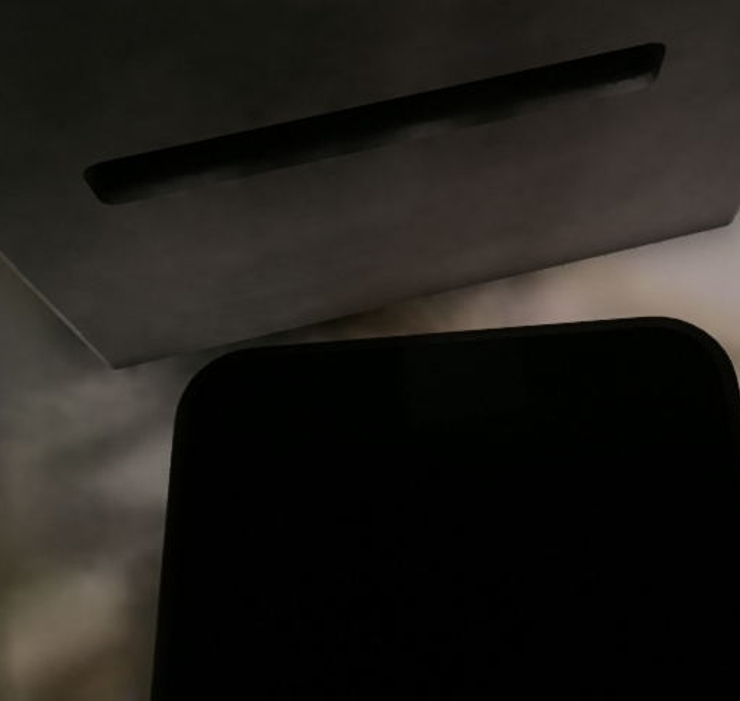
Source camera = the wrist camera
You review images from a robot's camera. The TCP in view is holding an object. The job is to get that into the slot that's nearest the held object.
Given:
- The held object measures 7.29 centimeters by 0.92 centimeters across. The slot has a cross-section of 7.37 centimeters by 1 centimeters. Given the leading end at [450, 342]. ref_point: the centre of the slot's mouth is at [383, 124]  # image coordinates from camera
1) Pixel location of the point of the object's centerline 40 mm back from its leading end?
[468, 641]

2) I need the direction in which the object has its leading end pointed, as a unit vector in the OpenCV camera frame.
[-0.05, -0.88, 0.48]

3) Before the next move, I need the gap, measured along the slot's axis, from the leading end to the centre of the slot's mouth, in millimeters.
24 mm

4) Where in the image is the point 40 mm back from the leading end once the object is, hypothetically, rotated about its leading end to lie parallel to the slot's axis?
[531, 638]

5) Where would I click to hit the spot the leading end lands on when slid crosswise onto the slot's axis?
[428, 291]

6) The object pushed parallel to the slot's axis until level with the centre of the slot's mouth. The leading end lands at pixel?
[410, 194]

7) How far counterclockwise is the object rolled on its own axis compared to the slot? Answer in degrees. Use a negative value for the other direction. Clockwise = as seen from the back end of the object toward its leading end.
2

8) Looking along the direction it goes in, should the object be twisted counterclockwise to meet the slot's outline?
No.

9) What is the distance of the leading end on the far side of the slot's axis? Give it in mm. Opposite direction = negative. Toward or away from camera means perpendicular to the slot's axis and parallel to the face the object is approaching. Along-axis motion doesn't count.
19

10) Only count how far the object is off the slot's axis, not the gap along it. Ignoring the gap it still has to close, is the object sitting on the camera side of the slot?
No

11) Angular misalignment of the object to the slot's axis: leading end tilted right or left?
Right

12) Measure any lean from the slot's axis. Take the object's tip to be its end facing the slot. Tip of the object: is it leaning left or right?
Right.

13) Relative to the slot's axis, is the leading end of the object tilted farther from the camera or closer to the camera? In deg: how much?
Farther, 10°

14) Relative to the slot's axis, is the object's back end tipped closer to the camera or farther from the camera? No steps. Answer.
Closer
